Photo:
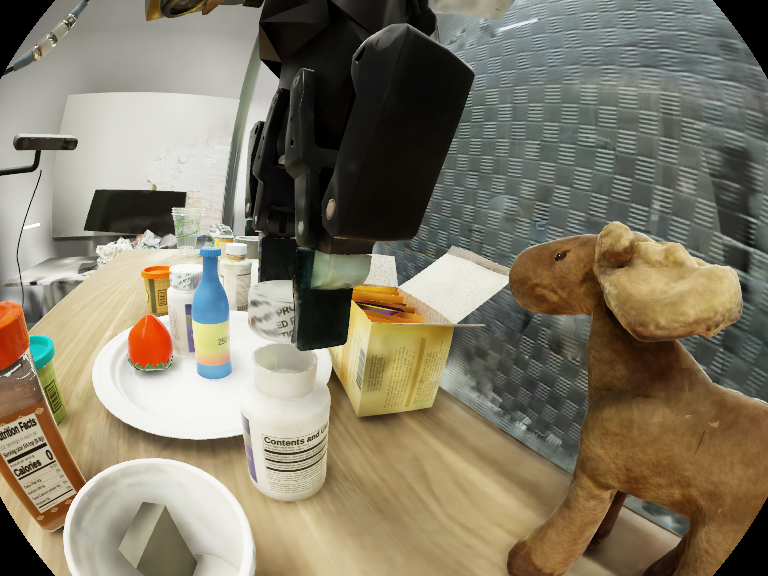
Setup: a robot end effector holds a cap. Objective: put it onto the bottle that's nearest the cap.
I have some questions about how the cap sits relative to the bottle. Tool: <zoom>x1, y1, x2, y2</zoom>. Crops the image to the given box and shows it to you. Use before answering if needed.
<zoom>240, 270, 360, 390</zoom>
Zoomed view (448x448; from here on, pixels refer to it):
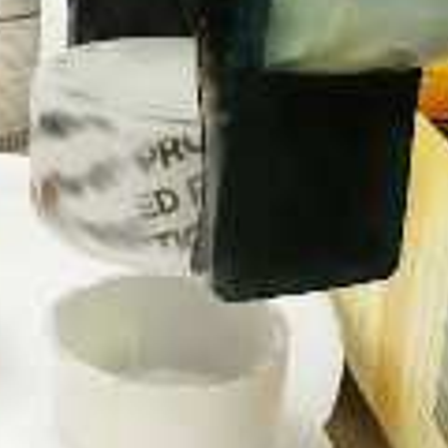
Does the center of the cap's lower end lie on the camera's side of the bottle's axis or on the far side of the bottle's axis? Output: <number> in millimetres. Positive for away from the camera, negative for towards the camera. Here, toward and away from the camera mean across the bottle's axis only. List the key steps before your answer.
Leading end at [187, 212], bottle at [167, 323]
Gap along the axis ≈ 14.8 mm
Pushed straight on, it lands at [184, 322]
Its miss has a component of 1.7 px away from the camera
Scale that way ≈ 3.8 px/mm
Offset = 1.7 / 3.8 = 0.4 mm
Answer: +0.4
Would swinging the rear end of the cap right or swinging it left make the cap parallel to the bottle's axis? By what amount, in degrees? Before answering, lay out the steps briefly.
Leading end at [187, 212]
10 mm back along its center line: [192, 132]
If it were straight, that would be at [191, 133]
The difference has a component of 0.4 px right
At about 8.49 px/mm, that's 0.4 / 8.49 = 0.0 mm
Its rear end leans asin(0.0 / 10) = 0° that way
Answer: 0°
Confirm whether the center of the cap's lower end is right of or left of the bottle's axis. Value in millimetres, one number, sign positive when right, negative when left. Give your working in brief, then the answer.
Leading end at [187, 212], bottle at [167, 323]
Gap along the axis ≈ 14.8 mm
Pushed straight on, it lands at [184, 322]
Its miss has a component of 17.2 px right
Scale that way ≈ 7.99 px/mm
Offset = 17.2 / 7.99 = 2.2 mm
Answer: +2.2
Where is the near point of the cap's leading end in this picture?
[186, 281]
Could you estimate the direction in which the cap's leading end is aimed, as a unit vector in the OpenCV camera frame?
[-0.14, 0.97, 0.22]
